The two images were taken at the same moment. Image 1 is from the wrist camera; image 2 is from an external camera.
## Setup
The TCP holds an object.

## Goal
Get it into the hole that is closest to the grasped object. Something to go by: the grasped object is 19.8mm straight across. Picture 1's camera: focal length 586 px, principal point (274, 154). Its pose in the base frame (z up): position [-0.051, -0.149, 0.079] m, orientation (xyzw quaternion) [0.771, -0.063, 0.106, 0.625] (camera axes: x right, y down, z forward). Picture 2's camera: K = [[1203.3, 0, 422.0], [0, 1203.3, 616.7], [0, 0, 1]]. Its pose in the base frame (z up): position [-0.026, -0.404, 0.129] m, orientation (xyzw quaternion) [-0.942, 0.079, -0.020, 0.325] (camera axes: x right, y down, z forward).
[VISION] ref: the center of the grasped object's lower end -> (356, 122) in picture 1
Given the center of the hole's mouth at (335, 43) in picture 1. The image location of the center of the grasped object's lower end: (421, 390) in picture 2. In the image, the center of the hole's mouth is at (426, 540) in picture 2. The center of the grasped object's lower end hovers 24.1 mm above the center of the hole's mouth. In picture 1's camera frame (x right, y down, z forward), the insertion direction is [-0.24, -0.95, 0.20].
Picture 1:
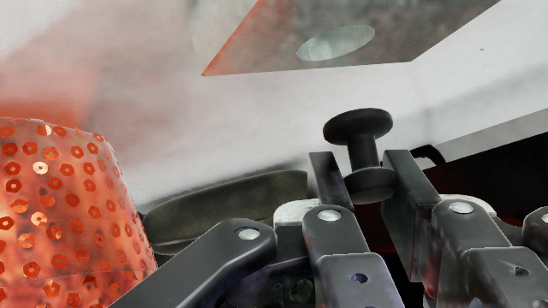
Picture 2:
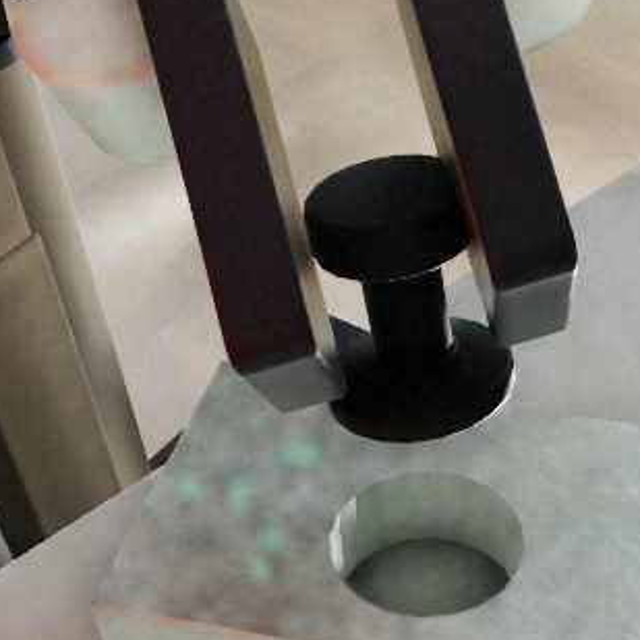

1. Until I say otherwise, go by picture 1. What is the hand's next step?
Tilt the object's back end 4.1° right and 10.5° farther from the camera, pivoting on its leading end. Then guide it straight in.
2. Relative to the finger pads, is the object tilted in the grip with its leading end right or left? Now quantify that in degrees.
Left, 5.9°
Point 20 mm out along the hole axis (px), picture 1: (354, 108)
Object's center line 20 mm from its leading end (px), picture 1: (370, 188)
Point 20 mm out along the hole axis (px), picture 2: (424, 416)
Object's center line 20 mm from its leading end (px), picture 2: (389, 210)
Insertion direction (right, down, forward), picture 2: [0.01, 0.62, 0.79]
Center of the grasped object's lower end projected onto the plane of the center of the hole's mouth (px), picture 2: (424, 543)
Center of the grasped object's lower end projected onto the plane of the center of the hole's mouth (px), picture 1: (334, 44)
